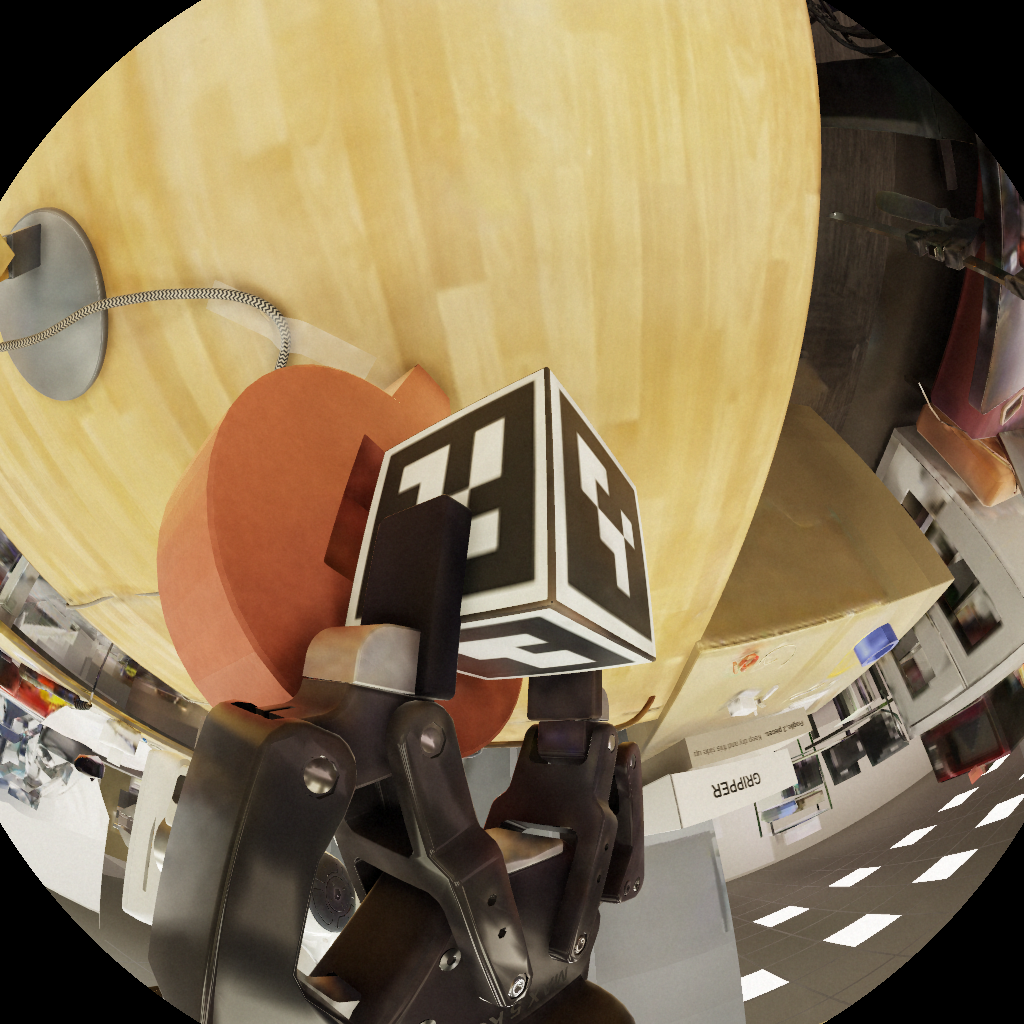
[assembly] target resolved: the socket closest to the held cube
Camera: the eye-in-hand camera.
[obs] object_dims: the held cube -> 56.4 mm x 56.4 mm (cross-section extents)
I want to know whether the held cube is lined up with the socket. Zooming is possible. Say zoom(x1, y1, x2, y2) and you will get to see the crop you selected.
zoom(220, 330, 790, 900)
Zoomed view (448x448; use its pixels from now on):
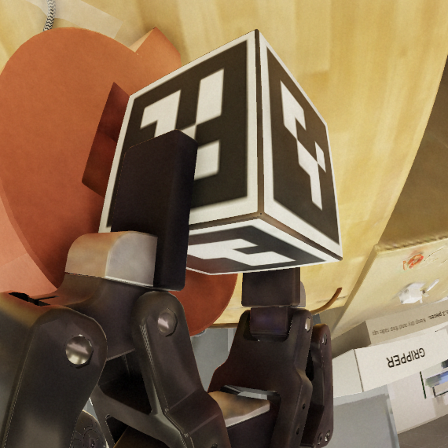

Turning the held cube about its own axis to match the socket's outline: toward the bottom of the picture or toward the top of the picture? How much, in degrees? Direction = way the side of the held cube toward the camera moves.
8 deg up

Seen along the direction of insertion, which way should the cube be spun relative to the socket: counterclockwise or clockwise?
It should be spun clockwise.

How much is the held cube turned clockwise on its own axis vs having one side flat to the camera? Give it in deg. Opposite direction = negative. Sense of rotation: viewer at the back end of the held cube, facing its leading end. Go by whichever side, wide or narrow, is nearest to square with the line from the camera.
+32

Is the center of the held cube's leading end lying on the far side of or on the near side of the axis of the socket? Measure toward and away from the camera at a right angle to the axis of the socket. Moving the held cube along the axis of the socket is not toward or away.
Near side

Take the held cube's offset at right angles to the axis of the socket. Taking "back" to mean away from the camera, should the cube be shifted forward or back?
back

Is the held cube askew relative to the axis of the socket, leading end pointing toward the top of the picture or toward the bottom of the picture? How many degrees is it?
8 deg up

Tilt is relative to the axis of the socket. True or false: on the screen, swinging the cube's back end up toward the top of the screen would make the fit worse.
False

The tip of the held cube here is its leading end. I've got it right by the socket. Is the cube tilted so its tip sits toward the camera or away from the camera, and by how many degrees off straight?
Tip away from the camera, 11°
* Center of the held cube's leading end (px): (169, 190)
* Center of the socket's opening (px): (150, 164)
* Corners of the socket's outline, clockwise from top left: (113, 81), (192, 153), (193, 252), (81, 182)
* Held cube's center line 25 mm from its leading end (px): (221, 176)
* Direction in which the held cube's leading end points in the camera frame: [-0.82, 0.28, 0.50]
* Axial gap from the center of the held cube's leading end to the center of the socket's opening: 8 mm
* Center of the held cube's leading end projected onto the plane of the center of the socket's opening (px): (153, 198)
